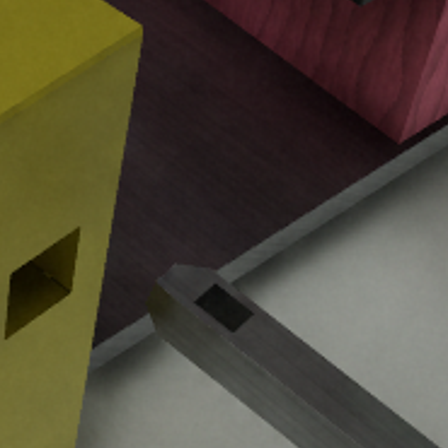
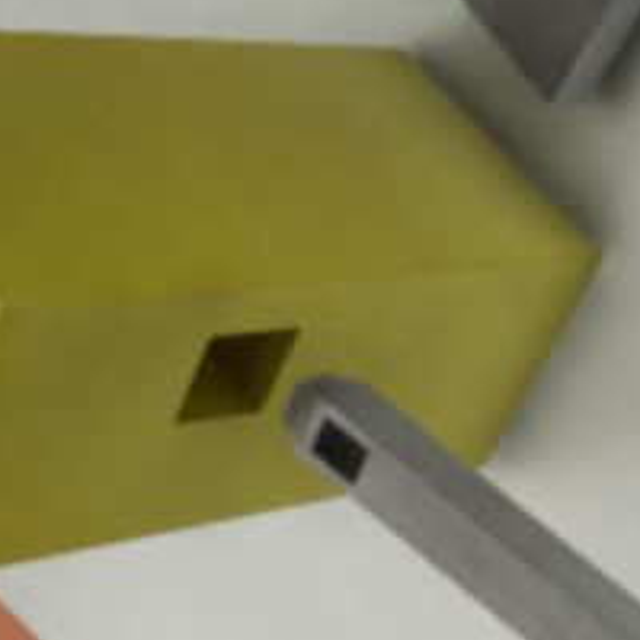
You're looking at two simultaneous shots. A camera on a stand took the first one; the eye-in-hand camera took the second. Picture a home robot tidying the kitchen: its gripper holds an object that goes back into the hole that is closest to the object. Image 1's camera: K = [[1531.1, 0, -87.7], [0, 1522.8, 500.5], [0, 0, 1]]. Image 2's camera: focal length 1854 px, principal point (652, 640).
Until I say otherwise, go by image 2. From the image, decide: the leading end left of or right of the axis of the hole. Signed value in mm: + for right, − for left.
4.3

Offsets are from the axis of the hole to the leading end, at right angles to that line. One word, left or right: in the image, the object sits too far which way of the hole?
right

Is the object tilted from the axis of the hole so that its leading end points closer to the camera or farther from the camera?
Closer

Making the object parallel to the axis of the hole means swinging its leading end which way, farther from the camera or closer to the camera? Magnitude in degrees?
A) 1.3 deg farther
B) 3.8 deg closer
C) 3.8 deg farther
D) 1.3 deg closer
C

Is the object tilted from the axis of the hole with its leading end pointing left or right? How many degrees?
Left, 9.3 deg

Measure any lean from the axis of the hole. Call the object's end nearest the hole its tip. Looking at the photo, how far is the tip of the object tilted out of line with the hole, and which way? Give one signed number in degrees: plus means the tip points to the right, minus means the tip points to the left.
-9.3°

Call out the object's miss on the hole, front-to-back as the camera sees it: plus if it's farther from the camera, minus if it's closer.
-8.8 mm

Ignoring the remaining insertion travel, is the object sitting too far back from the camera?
No.
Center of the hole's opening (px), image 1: (42, 283)
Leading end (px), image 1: (160, 283)
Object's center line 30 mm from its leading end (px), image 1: (338, 424)
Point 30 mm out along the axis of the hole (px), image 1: (208, 410)
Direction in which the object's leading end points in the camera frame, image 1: [-0.72, -0.64, 0.25]
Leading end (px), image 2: (302, 394)
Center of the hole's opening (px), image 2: (237, 376)
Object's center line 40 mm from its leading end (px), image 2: (570, 611)
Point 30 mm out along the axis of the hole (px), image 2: (386, 551)
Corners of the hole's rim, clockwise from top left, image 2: (210, 337), (301, 327), (261, 412), (172, 425)
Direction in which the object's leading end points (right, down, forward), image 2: [-0.76, -0.61, 0.24]
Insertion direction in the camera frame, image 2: [-0.63, -0.70, 0.32]
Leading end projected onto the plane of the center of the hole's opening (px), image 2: (237, 319)
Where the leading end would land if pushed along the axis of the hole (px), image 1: (90, 232)
